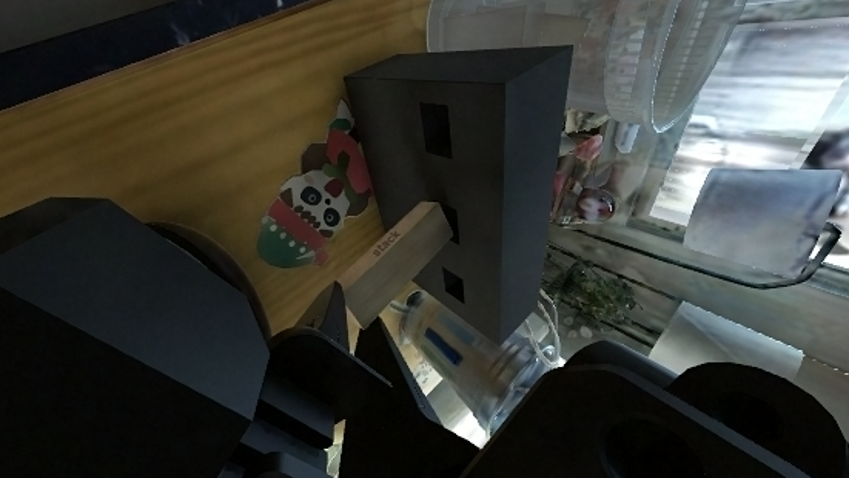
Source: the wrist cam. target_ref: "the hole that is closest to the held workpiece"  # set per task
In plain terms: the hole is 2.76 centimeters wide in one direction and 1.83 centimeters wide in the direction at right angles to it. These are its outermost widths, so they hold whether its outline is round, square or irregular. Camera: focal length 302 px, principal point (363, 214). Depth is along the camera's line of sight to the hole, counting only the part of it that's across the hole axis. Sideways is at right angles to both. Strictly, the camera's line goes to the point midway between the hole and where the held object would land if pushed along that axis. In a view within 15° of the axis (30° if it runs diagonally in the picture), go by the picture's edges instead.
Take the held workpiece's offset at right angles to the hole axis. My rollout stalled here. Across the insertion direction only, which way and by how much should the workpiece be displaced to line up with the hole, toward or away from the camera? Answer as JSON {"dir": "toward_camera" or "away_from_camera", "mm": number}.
{"dir": "away_from_camera", "mm": 6.4}
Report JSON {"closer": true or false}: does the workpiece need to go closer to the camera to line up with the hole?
{"closer": false}
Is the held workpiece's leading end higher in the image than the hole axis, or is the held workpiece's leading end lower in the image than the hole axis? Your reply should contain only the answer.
Higher
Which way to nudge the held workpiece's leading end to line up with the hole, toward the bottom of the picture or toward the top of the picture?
Down
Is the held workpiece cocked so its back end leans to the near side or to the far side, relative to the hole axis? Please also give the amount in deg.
1 degree to the near side
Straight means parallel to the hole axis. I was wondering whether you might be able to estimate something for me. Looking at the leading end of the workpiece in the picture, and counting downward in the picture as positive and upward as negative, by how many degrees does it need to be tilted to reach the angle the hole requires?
+7°
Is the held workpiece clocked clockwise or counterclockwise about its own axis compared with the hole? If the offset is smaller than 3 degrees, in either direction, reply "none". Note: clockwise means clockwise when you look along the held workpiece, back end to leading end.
Counterclockwise
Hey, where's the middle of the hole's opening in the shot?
(446, 222)
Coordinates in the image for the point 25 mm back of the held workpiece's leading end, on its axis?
(410, 244)
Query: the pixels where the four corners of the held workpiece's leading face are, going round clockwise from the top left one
(421, 201), (438, 201), (454, 235), (436, 232)
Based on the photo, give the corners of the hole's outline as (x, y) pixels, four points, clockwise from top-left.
(432, 199), (456, 209), (459, 245), (437, 233)
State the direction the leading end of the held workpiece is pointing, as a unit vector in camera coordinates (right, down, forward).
[0.70, -0.59, 0.40]
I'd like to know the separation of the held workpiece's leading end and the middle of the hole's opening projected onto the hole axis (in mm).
6.9
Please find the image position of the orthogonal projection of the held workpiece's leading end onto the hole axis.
(438, 228)
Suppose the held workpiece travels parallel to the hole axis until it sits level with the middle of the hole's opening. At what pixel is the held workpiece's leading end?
(445, 212)
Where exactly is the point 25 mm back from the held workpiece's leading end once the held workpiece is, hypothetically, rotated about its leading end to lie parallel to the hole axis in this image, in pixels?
(406, 240)
